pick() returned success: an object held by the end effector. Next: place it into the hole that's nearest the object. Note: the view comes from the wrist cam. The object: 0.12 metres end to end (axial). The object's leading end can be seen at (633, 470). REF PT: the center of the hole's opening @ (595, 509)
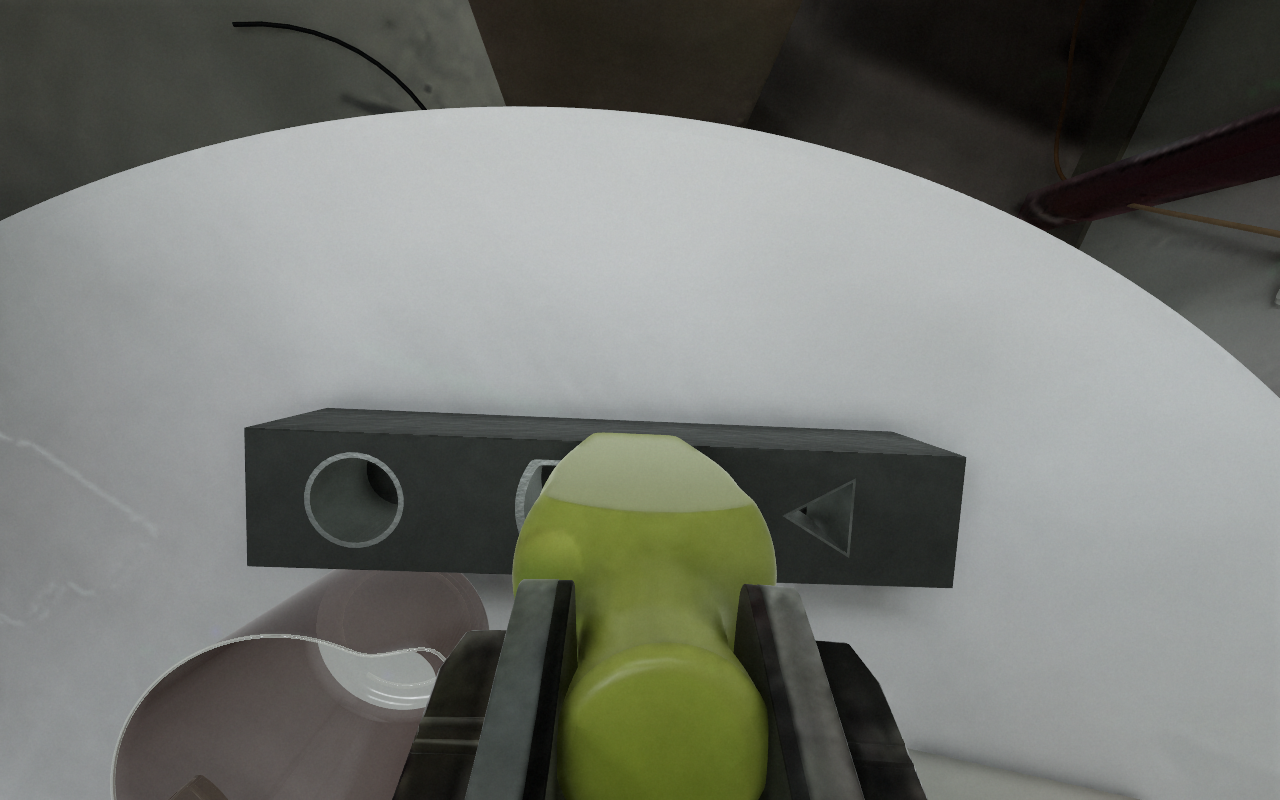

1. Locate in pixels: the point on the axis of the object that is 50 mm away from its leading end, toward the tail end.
(639, 524)

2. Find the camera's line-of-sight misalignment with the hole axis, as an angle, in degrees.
17°

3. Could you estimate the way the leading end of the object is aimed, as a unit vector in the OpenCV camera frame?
[-0.04, -0.11, 0.99]

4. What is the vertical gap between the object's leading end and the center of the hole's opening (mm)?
2 mm

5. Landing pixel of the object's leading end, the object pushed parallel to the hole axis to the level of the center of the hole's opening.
(633, 469)

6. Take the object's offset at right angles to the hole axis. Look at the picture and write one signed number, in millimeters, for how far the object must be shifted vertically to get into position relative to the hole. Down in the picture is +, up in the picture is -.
+12 mm
